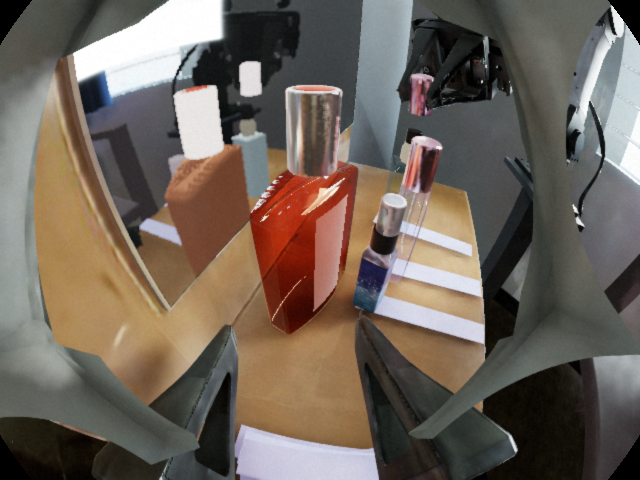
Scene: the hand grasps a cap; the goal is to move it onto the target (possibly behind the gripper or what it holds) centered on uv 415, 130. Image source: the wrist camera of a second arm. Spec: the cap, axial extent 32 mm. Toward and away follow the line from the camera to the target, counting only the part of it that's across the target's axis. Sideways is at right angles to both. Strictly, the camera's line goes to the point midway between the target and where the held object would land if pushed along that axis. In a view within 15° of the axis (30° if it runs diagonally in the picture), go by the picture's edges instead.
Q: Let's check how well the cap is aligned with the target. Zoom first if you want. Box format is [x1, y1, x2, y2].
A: [360, 50, 470, 160]
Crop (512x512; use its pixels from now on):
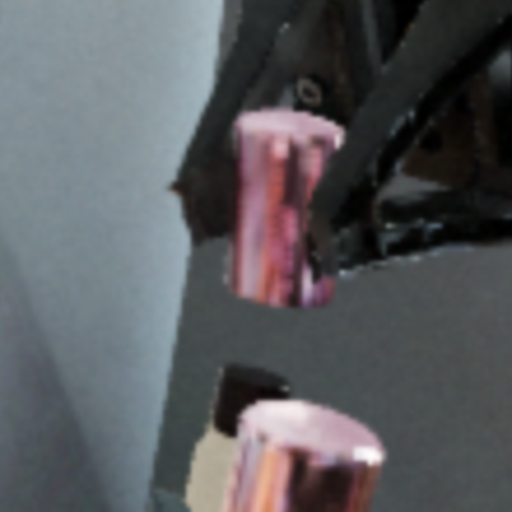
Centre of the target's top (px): (256, 375)
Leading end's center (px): (279, 290)
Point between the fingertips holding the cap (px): (252, 226)
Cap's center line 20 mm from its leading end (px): (287, 181)
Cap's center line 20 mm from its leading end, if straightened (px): (298, 181)
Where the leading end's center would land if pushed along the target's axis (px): (265, 363)
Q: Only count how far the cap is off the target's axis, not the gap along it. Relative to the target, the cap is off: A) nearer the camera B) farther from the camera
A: B
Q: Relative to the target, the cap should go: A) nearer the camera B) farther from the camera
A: A
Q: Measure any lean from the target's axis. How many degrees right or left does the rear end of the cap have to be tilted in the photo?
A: 5.3° right.
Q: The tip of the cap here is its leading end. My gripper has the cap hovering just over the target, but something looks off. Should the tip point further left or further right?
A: Further left.
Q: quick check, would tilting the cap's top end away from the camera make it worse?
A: no
